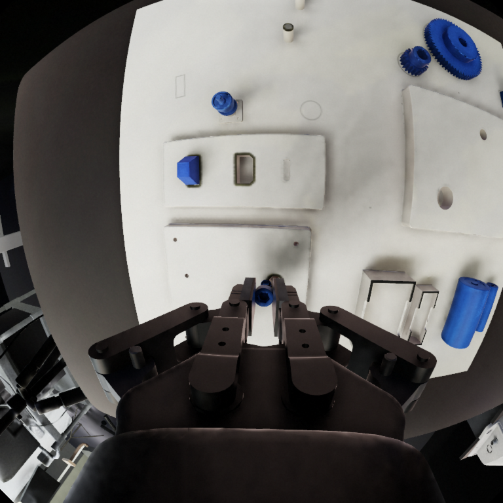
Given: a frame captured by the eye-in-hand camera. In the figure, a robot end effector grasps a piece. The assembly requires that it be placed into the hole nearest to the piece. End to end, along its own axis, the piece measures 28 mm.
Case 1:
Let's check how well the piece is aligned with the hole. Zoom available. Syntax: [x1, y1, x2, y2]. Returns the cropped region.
[210, 230, 310, 330]
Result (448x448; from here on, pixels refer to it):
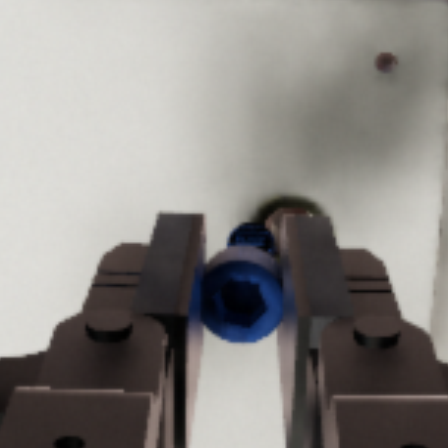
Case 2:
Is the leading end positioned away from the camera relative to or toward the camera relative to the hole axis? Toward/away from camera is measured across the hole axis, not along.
Away
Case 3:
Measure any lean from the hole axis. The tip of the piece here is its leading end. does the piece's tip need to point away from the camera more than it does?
no
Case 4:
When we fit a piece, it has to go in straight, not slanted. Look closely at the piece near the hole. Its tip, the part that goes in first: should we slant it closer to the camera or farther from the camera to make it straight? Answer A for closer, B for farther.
A
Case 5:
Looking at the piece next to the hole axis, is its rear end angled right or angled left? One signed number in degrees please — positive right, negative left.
+1
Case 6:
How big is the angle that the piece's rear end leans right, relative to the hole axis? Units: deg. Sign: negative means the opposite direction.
+1
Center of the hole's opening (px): [291, 233]
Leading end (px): [251, 244]
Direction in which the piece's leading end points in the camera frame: [0.11, -0.16, 0.98]
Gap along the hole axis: 0.7 mm
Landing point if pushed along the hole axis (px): [252, 242]
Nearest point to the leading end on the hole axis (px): [291, 235]
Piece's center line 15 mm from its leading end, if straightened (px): [242, 283]
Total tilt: 7 deg
